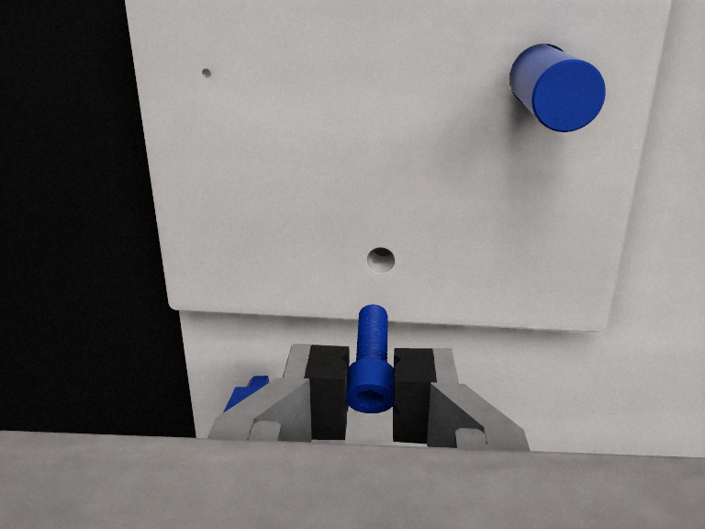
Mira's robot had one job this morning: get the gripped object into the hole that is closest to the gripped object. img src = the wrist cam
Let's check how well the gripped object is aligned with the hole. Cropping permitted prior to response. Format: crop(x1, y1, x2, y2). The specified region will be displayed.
crop(230, 190, 480, 440)
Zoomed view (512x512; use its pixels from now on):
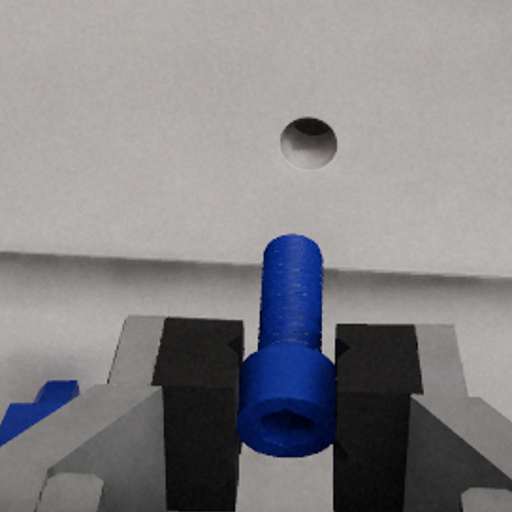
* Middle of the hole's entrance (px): (308, 144)
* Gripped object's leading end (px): (293, 254)
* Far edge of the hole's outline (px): (304, 169)
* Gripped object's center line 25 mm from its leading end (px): (287, 407)
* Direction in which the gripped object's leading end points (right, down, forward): [0.05, -0.67, 0.74]
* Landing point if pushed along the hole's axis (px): (309, 154)
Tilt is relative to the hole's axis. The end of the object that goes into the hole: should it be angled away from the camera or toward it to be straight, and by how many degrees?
Away from the camera, 18°
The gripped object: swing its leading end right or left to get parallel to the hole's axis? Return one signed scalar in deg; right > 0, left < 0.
5
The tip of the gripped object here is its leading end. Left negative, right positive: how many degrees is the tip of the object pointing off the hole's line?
-5°
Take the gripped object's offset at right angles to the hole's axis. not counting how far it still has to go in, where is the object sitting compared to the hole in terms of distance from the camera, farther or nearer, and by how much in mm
farther, 1.7 mm
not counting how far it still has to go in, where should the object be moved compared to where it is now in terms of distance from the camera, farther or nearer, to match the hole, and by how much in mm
nearer, 1.7 mm
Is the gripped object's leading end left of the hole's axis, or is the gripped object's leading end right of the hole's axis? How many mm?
Right, 0.4 mm
